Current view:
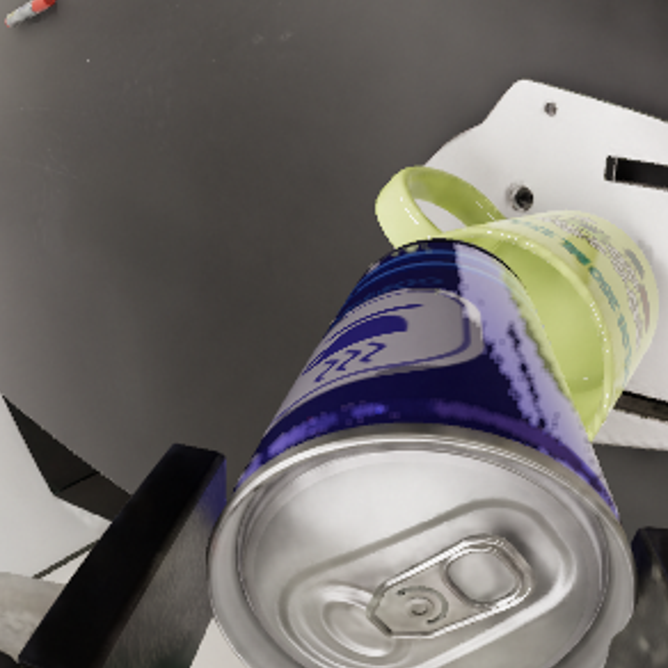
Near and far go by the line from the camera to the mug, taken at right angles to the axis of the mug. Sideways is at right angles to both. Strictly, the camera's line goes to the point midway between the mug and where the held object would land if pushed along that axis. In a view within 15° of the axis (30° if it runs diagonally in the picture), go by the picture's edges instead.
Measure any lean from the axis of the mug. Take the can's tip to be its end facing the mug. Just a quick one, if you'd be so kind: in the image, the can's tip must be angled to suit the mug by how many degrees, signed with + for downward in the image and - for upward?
+18°
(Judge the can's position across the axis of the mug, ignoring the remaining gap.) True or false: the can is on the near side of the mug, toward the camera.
True
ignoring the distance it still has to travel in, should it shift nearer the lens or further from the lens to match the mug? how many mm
further from the lens, 10.2 mm
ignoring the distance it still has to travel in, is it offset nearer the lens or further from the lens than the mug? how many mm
nearer the lens, 10.2 mm
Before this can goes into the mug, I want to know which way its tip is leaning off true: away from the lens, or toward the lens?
Away from the lens
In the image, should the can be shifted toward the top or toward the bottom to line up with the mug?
Toward the bottom
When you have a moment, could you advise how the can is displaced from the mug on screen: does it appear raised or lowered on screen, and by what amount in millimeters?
Raised, 13.9 mm
